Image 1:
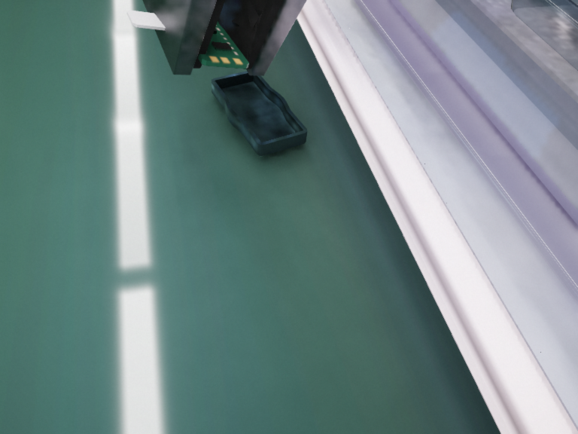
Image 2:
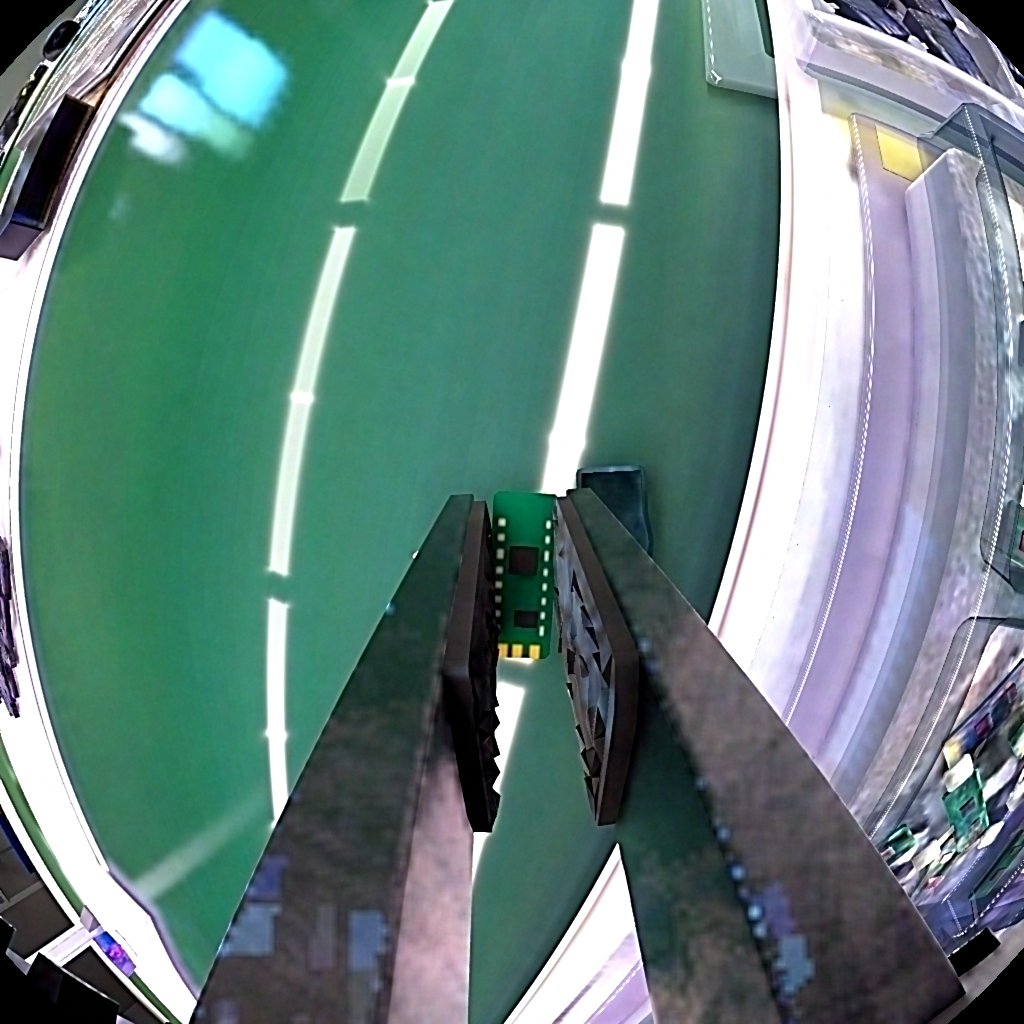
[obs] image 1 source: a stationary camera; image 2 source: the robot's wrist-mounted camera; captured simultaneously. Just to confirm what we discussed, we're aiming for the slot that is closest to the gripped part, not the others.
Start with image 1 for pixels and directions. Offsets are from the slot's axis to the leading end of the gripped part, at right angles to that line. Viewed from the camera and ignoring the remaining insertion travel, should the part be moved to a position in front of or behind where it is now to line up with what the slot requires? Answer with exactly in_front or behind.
behind
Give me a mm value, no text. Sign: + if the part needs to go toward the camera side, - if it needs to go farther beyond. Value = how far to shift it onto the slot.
-7.6
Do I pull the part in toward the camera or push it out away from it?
Push it out away from the camera, 7.6 mm.
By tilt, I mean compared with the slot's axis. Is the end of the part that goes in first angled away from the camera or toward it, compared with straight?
toward
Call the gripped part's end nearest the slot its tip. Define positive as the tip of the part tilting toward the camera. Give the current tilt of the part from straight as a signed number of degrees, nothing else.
8
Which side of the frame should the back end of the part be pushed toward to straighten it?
Left
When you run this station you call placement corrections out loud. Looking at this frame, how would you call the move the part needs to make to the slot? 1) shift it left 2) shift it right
2
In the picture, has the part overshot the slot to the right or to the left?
It has overshot to the left.
